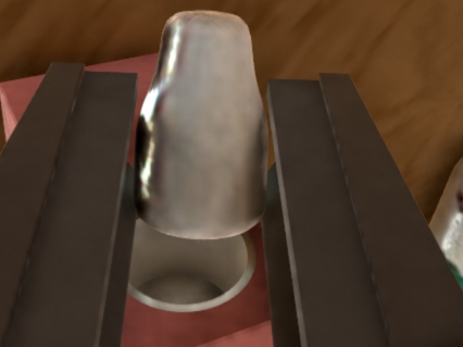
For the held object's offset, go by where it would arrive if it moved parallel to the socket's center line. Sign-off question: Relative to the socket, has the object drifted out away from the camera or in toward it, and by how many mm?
In toward the camera, 1.4 mm
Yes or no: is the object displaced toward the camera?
Yes
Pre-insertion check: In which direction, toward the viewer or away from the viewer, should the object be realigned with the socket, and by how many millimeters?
Away from the viewer, 1.4 mm
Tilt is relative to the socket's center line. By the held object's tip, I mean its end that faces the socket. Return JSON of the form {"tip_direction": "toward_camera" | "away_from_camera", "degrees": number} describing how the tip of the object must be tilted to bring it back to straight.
{"tip_direction": "away_from_camera", "degrees": 22}
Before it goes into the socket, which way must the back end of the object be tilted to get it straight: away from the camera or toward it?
The back end must be tilted 22° toward the camera.
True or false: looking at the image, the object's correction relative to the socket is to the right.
False
